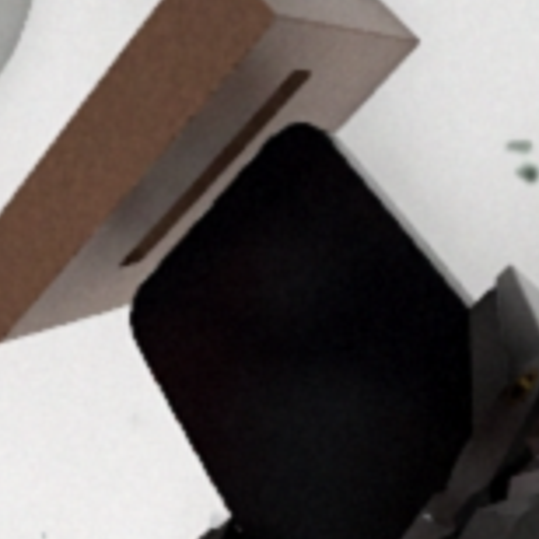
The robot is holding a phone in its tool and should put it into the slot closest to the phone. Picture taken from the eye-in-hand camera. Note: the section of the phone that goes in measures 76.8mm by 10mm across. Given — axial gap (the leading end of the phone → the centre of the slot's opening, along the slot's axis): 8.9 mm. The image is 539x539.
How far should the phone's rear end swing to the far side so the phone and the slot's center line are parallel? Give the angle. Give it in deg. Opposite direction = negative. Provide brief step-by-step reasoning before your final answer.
If it were straight, the phone would be seen about 74° from end-on
It's seen about 58° from end-on
Its rear end leans 74 - 58 = 16° to the near side, so its leading end points to the far side
Answer: 16
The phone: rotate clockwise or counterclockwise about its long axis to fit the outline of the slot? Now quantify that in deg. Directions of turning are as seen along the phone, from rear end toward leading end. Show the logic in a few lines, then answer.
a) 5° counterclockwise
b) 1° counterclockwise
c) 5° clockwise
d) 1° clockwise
Across its leading end, its midline runs from (140, 294) to (291, 124)
Matched to the slot, that would run from (148, 294) to (285, 122)
So it's rolled about 5° clockwise
Answer: a
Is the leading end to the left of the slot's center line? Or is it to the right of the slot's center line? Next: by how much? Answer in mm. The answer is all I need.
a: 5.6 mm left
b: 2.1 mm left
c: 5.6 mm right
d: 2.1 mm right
a
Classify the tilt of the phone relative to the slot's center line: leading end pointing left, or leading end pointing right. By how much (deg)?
right, 4°
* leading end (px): (212, 214)
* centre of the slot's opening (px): (209, 176)
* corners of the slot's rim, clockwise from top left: (294, 69), (315, 70), (140, 262), (115, 268)
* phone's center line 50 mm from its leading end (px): (313, 367)
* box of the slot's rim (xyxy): [115, 69, 315, 268]
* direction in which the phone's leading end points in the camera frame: [-0.45, -0.61, 0.65]
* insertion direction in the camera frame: [-0.58, -0.70, 0.41]
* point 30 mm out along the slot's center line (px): (279, 264)
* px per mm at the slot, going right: 3.8
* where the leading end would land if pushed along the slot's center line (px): (192, 188)
